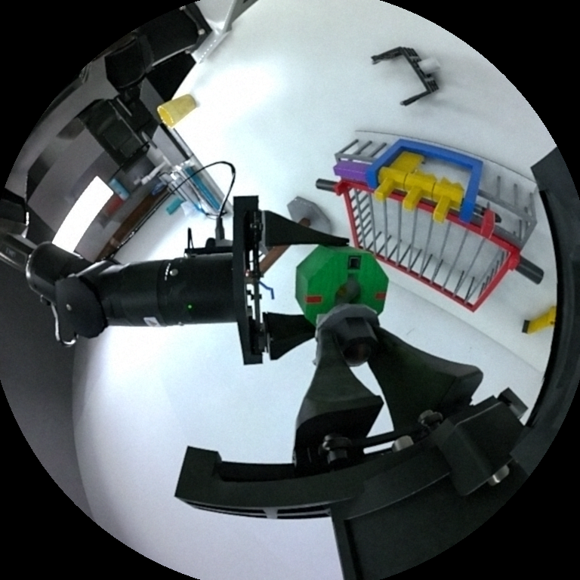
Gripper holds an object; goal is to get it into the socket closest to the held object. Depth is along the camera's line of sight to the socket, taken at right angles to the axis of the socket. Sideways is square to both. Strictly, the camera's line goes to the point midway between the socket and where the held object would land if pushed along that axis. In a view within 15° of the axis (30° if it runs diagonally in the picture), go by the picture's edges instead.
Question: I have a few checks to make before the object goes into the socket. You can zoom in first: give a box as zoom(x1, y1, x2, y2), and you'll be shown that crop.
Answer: zoom(270, 230, 420, 380)
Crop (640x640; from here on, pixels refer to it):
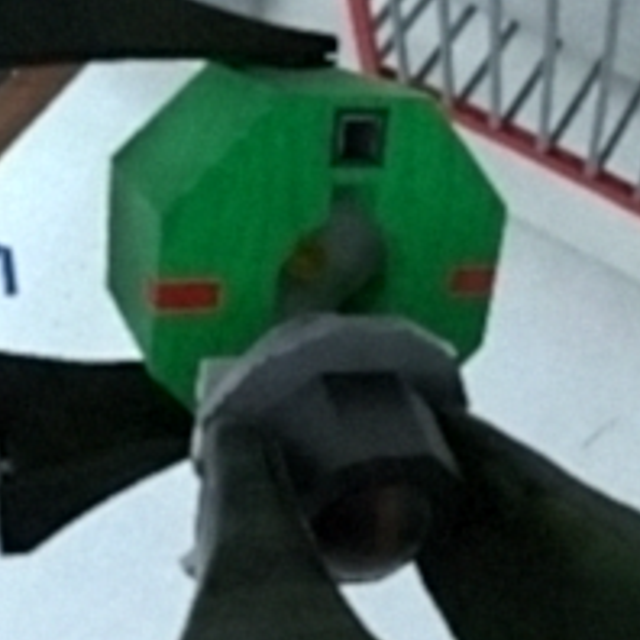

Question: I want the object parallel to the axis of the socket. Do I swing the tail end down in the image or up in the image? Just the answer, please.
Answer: up

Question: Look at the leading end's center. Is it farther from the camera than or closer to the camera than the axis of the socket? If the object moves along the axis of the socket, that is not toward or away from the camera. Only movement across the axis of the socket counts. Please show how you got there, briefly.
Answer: Leading end at (308, 368), socket at (341, 288)
Gap along the axis ≈ 15.3 mm
Pushed straight in, it lands at (273, 329)
Its miss has a component of 21.5 px closer to the camera
Scale that way ≈ 4.92 px/mm
Offset = 21.5 / 4.92 = 4.4 mm
Final answer: closer

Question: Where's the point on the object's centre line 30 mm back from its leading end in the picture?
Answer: (363, 516)

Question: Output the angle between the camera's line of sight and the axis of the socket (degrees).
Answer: 34°

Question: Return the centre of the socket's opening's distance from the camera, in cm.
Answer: 15.4 cm

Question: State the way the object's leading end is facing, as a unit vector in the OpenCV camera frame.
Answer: [-0.06, -0.54, 0.84]

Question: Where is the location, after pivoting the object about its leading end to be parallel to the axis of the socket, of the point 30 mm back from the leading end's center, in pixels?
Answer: (399, 470)
